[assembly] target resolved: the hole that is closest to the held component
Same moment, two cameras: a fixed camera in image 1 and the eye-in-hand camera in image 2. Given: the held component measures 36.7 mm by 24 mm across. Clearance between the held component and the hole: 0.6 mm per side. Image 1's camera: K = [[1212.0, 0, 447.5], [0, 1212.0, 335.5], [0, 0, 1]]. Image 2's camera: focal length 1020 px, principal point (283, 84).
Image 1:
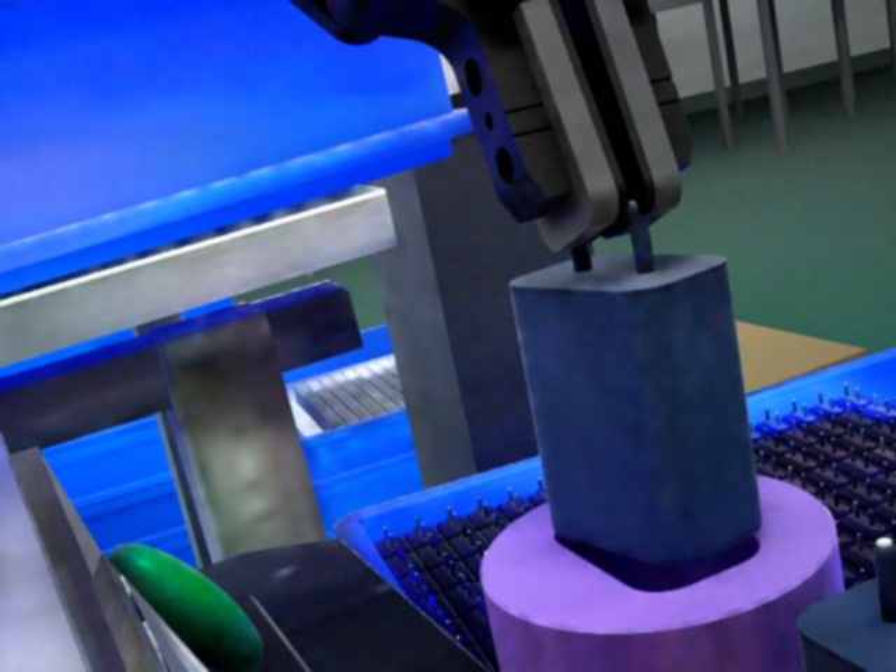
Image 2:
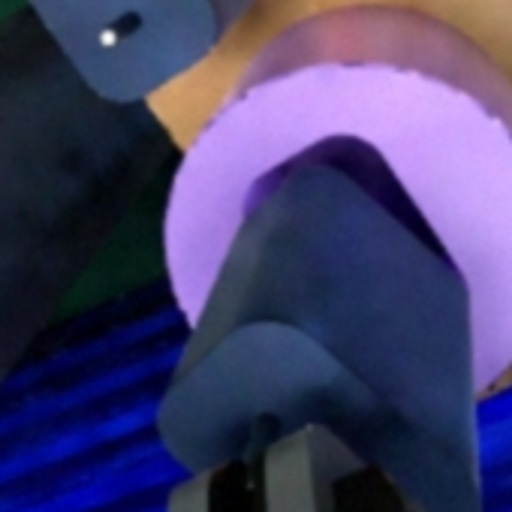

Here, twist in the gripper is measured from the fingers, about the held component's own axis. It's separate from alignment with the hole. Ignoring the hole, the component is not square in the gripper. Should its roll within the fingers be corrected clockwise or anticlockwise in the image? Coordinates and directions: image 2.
Clockwise
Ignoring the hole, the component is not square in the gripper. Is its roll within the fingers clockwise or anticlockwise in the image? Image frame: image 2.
Anticlockwise
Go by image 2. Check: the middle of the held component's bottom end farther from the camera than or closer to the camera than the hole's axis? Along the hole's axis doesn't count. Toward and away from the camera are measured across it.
Farther
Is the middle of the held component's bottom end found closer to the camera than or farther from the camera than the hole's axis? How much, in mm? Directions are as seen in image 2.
2.7 mm farther
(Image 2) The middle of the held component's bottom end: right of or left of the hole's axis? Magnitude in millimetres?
0.2 mm left
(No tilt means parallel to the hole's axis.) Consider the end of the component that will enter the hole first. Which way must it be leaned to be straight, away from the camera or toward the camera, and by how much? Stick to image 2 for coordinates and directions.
Away from the camera, 2°
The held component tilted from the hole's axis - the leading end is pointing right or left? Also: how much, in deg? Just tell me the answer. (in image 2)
0 degrees
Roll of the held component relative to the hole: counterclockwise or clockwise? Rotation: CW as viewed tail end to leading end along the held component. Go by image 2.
Counterclockwise
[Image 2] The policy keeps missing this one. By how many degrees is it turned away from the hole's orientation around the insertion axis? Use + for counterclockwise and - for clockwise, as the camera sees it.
14°
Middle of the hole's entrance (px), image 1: (652, 539)
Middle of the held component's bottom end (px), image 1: (654, 528)
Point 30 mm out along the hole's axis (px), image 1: (624, 380)
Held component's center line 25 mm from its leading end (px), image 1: (633, 396)
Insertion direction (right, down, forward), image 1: [0.20, 0.95, 0.24]
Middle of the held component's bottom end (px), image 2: (351, 271)
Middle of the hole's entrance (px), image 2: (355, 253)
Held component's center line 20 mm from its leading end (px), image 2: (339, 337)
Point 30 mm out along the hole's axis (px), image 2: (340, 351)
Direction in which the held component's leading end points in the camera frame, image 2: [0.15, -0.30, 0.94]
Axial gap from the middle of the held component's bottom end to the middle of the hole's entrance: 0.7 mm
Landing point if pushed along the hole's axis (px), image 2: (351, 269)
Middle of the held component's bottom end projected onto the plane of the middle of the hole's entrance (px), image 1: (655, 532)
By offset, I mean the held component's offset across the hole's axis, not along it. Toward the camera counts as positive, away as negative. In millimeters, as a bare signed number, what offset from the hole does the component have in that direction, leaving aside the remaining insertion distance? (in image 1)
-2.6
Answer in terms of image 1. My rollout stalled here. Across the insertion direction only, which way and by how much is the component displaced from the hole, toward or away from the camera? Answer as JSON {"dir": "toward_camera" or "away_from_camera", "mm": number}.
{"dir": "away_from_camera", "mm": 2.6}
